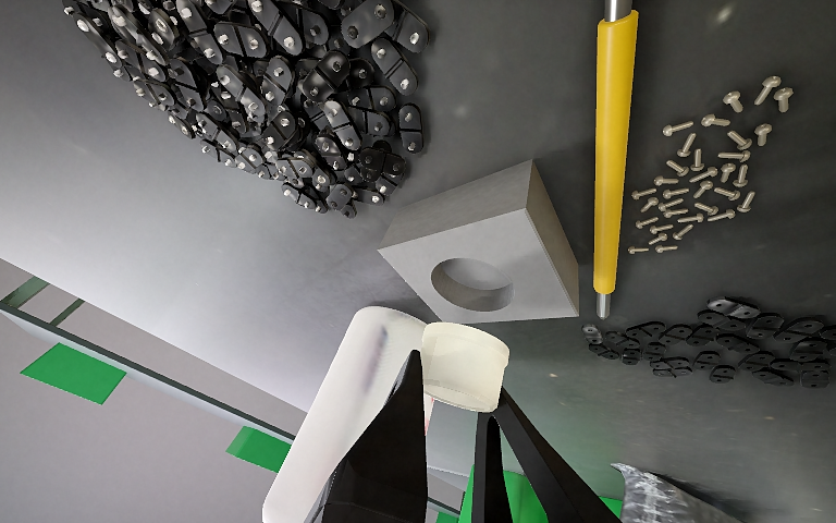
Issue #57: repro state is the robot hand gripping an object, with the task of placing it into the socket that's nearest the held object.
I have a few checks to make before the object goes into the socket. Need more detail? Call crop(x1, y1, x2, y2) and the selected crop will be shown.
crop(320, 220, 550, 450)
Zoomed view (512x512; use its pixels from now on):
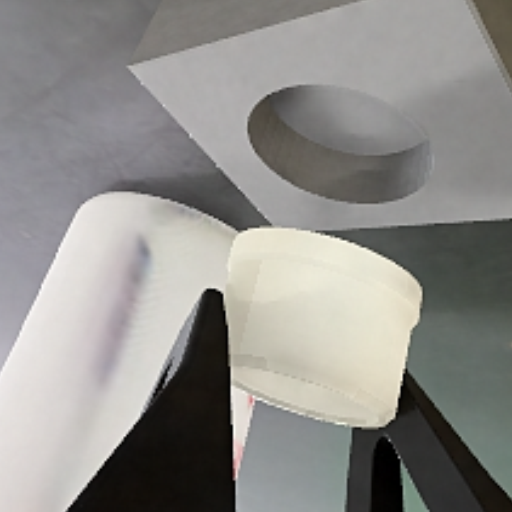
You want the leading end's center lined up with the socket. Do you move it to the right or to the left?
left
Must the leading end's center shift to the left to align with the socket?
yes
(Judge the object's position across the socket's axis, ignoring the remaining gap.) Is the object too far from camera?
Yes
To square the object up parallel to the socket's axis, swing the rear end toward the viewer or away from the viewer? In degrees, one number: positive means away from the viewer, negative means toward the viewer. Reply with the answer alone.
-7
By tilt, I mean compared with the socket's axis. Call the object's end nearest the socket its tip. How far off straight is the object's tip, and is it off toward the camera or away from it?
7°, toward the camera
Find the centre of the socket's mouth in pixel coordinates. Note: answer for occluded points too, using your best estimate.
(337, 149)
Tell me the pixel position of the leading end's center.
(325, 269)
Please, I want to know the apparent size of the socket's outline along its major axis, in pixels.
191 px
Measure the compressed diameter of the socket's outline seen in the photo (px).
111 px
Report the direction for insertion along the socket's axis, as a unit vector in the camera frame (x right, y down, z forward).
[0.30, -0.74, 0.61]
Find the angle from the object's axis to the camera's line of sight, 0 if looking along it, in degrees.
70°
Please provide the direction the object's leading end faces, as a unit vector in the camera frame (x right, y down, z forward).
[0.28, -0.81, 0.52]
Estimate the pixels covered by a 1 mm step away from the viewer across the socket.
2.5
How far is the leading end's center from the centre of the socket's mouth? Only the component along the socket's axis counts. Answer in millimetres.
29.1 mm
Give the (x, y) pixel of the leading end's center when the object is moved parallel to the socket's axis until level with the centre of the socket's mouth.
(350, 158)
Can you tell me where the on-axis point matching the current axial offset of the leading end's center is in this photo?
(309, 259)
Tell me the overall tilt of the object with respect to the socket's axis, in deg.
7°
